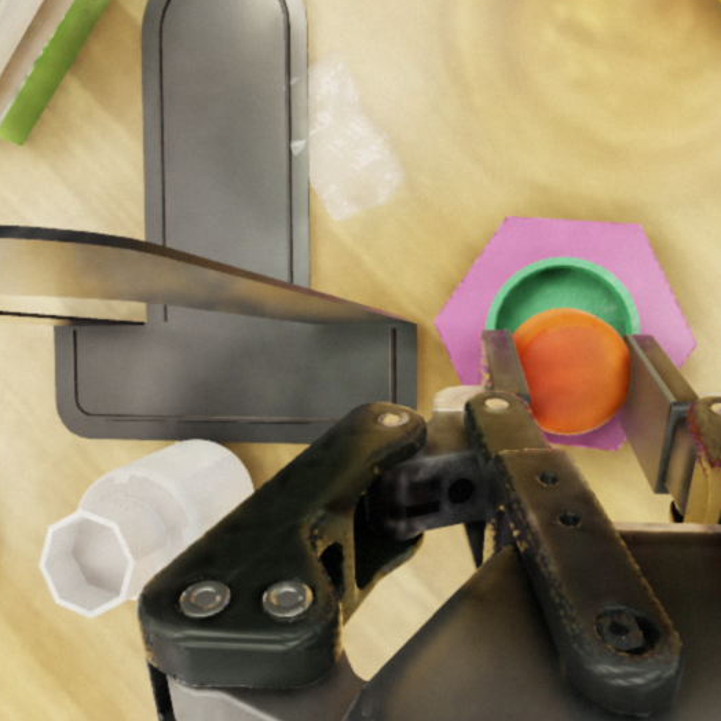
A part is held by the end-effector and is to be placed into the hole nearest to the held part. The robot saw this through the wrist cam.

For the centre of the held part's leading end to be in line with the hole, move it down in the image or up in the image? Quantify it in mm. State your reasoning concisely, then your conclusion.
Leading end at (560, 365), hole at (561, 332)
Gap along the axis ≈ 7.7 mm
Pushed straight in, it lands at (559, 364)
Its miss has a component of 31.5 px down in the image
Scale that way ≈ 3.83 px/mm
Offset = 31.5 / 3.83 = 8.2 mm
Answer: Up, 8.2 mm
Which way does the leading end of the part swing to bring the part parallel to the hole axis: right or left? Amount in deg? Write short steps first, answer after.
Leading end at (560, 365)
10 mm back along its center line: (570, 375)
If it were straight, that would be at (562, 368)
The difference has a component of 7.4 px right
At about 4.34 px/mm, that's 7.4 / 4.34 = 1.7 mm
Its tail end leans asin(1.7 / 10) = 10° that way, so its leading end points left
Answer: Right, 10 deg
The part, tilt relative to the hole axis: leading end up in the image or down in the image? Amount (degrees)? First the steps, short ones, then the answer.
Leading end at (560, 365)
10 mm back along its center line: (570, 375)
If it were straight, that would be at (562, 368)
The difference has a component of 7.4 px down in the image
At about 4.23 px/mm, that's 7.4 / 4.23 = 1.7 mm
Its tail end leans asin(1.7 / 10) = 10° that way, so its leading end points up in the image
Answer: Up, 10 deg
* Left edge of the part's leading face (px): (501, 367)
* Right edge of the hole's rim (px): (631, 332)
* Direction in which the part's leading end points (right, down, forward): [0.00, -0.22, 0.98]
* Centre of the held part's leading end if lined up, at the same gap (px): (563, 333)
